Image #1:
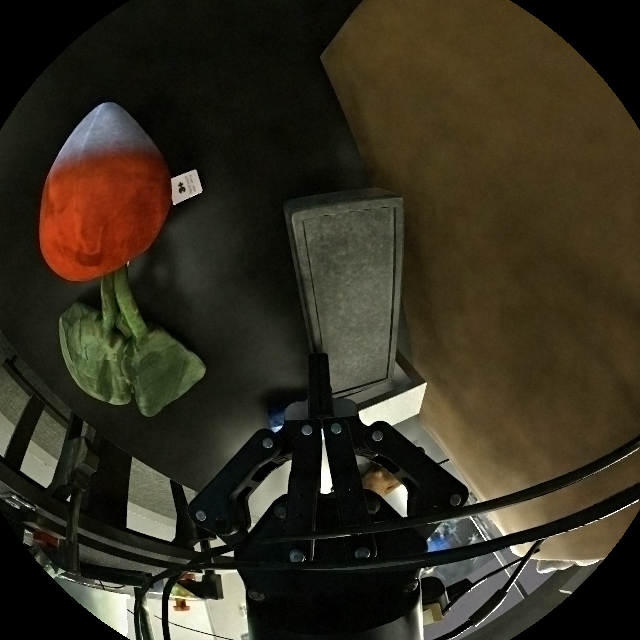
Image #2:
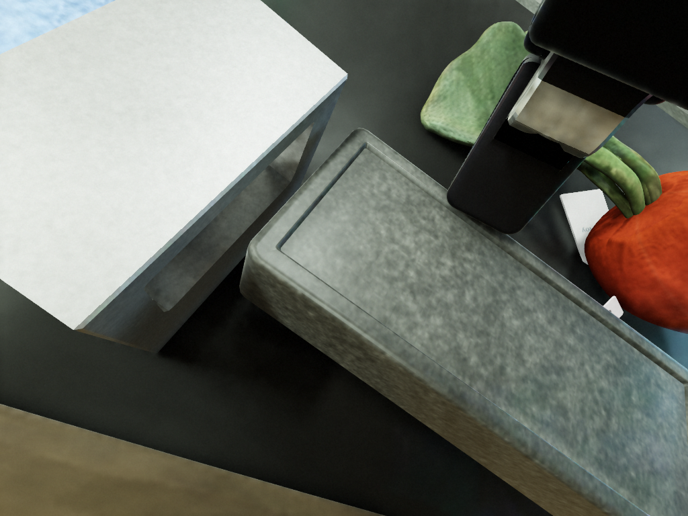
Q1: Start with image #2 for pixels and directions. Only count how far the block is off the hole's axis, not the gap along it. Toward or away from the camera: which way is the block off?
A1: Away from the camera
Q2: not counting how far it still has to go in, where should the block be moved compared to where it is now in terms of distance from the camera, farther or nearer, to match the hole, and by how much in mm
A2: nearer, 9.0 mm
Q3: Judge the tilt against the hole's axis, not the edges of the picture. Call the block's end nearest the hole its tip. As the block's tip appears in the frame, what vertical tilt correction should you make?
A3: Tip tilted up
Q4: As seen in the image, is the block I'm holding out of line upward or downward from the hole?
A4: upward
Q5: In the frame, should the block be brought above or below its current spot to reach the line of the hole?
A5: Below
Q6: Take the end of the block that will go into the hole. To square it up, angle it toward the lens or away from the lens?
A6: Toward the lens
